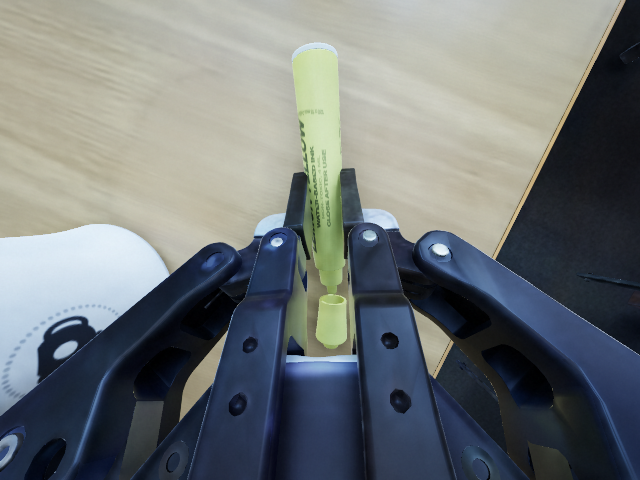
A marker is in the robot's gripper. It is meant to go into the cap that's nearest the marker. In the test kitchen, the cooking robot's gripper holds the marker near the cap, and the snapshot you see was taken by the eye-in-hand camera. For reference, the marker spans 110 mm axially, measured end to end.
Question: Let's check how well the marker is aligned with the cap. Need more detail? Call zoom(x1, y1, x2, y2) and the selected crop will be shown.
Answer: zoom(300, 220, 400, 320)
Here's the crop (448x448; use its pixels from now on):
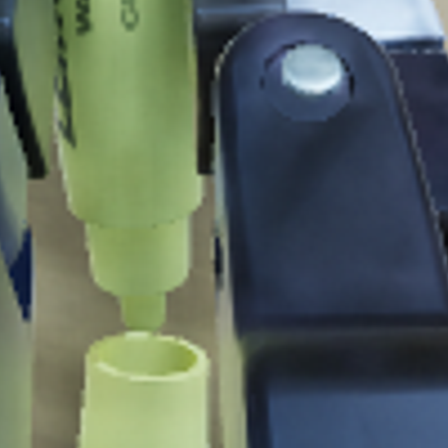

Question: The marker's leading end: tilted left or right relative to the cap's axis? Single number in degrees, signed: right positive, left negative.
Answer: 6

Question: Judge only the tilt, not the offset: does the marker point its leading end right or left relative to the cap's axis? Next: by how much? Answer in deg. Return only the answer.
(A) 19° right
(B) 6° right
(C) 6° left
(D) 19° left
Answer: B

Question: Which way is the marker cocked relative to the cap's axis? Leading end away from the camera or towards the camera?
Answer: away

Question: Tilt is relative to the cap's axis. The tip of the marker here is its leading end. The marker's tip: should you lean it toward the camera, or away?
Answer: toward

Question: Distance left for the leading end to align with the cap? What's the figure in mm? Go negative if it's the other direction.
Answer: -0.4

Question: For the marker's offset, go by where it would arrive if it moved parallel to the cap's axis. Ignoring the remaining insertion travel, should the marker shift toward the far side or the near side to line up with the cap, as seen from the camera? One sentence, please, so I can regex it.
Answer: It should shift toward the far side.

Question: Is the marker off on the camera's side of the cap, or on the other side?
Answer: the camera's side
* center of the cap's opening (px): (147, 355)
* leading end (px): (145, 334)
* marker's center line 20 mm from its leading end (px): (134, 192)
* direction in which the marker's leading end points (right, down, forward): [0.08, 0.95, 0.31]
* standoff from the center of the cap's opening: 3.9 mm
